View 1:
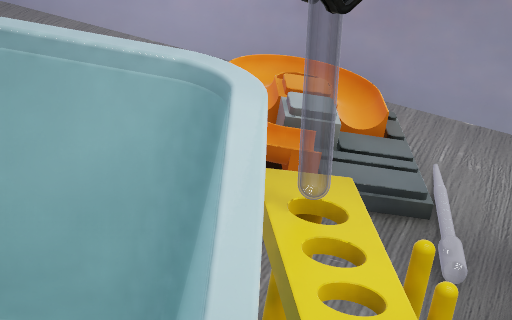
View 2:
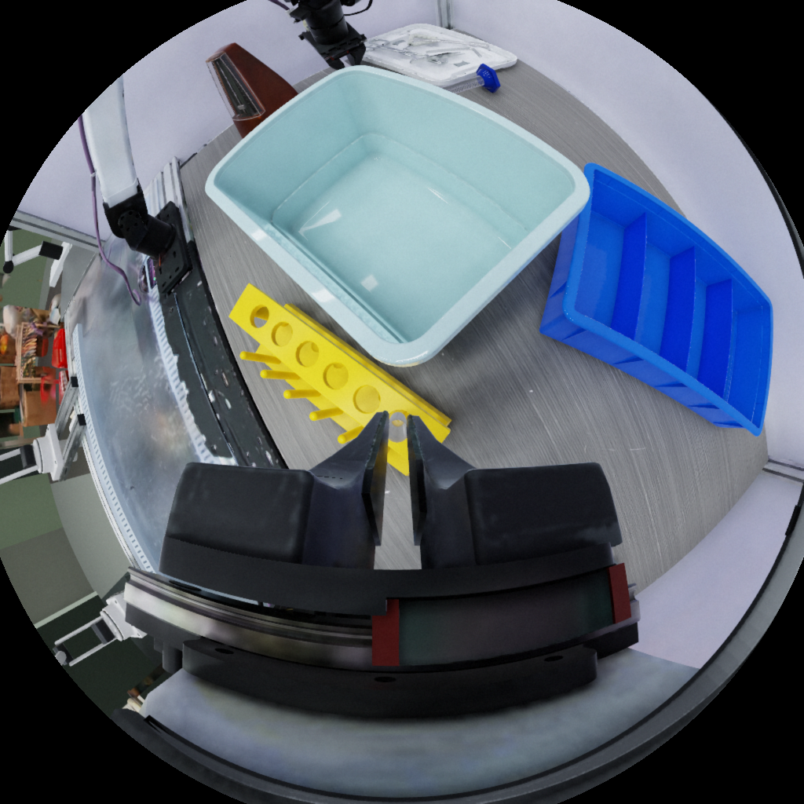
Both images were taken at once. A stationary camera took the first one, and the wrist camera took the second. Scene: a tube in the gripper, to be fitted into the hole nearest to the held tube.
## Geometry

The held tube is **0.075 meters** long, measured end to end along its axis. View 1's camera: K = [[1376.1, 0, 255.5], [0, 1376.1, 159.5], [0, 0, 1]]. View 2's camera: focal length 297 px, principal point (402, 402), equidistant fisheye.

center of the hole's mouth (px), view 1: (318, 210)
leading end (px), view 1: (312, 199)
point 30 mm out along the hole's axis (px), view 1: (334, 132)
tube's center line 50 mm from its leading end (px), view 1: (322, 59)
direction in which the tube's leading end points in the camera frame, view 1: [-0.05, 0.95, 0.29]
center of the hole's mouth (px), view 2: (399, 424)
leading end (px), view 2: (398, 419)
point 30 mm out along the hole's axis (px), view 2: (392, 429)
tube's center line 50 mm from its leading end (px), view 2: (397, 425)
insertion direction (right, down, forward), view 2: [0.14, -0.04, 0.99]
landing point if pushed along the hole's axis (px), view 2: (399, 418)
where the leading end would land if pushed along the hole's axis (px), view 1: (310, 212)

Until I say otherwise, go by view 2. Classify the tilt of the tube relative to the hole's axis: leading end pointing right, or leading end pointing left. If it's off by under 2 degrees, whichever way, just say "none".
left

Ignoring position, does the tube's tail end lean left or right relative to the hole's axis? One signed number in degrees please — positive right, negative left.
8

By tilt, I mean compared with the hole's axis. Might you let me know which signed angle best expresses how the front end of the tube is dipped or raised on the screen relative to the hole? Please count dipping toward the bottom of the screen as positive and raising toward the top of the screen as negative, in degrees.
+2°

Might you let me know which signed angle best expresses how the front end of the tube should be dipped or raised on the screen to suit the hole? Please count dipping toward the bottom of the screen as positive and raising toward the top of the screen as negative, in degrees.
-2°

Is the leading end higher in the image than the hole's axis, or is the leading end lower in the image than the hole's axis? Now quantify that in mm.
higher, 4 mm

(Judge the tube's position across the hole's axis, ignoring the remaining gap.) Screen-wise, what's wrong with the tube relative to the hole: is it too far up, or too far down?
It's too far up on the screen.
